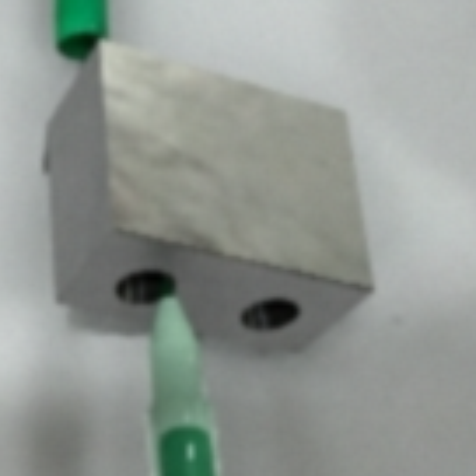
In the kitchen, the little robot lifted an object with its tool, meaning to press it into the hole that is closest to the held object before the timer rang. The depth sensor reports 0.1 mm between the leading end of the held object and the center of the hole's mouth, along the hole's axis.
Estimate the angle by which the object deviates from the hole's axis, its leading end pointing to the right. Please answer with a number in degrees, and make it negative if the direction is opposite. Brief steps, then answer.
Leading end at (165, 275)
30 mm back along its center line: (182, 441)
If it were straight, that would be at (180, 441)
The difference has a component of 1.7 px to the right
At about 6.64 px/mm, that's 1.7 / 6.64 = 0.3 mm
Its tail end leans asin(0.3 / 30) = 1° that way, so its leading end points to the left
Answer: -1
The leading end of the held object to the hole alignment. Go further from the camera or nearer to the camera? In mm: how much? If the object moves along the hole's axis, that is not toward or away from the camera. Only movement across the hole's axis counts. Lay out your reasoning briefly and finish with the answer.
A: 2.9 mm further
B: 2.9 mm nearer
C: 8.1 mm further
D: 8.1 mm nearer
Leading end at (165, 275), hole at (145, 287)
Gap along the axis ≈ 0.1 mm
Pushed straight in, it lands at (165, 275)
Its miss has a component of 10.2 px nearer to the camera
Scale that way ≈ 3.48 px/mm
Offset = 10.2 / 3.48 = 2.9 mm
Answer: A
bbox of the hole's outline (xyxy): [115, 269, 176, 304]
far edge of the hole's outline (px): (147, 304)
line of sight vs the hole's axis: 57°
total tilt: 1°
